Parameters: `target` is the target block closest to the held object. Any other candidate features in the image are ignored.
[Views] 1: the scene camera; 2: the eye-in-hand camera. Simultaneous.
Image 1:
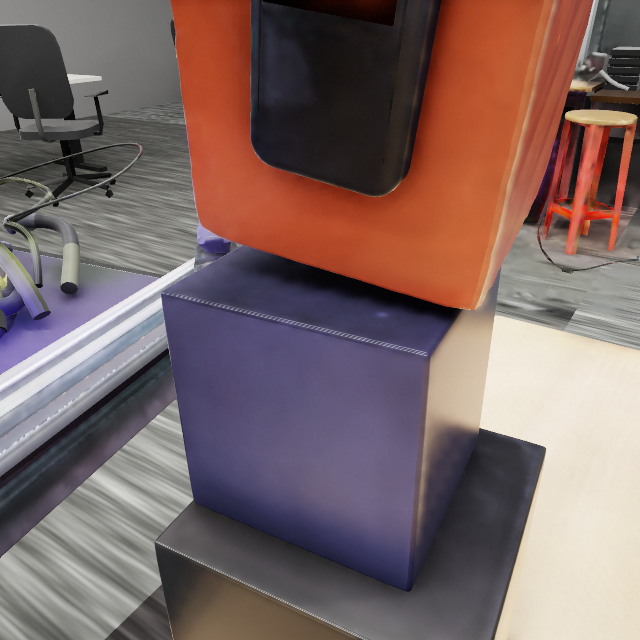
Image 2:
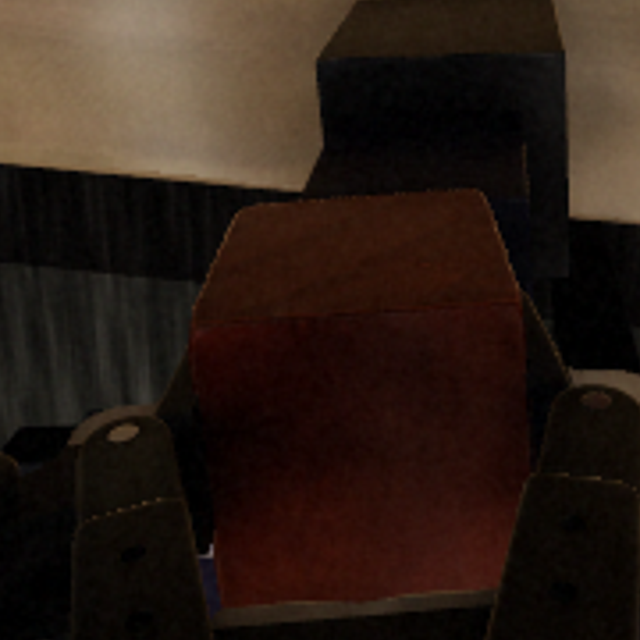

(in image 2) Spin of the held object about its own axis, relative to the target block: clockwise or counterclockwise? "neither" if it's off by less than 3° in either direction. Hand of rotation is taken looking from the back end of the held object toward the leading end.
neither
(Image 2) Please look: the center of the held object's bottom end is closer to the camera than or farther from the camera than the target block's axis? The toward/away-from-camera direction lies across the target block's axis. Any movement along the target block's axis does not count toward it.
Closer
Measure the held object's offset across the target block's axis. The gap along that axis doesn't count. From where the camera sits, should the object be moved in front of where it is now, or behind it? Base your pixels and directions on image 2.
behind
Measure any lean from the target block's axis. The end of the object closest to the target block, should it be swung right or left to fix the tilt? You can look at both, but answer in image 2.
It should be swung right.
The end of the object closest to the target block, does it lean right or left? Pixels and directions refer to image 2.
It leans left.
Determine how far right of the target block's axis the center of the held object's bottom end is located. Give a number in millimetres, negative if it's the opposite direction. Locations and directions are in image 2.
-9.3
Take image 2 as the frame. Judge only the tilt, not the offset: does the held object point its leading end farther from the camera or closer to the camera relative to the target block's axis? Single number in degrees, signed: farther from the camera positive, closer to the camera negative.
9
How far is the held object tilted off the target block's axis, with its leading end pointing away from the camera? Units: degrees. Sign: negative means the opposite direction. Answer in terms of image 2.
9
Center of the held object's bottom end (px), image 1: [382, 209]
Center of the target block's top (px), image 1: [345, 265]
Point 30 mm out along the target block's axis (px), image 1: [346, 98]
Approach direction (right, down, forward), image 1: [0.02, 0.89, 0.46]
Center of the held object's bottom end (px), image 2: [370, 310]
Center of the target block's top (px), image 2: [416, 301]
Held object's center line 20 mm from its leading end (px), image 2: [370, 362]
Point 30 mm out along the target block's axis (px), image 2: [402, 397]
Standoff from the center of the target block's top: 9.1 mm
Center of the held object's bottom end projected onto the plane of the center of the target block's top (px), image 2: [376, 286]
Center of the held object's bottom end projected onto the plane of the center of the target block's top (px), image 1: [381, 253]
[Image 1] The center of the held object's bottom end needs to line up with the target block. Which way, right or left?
Left
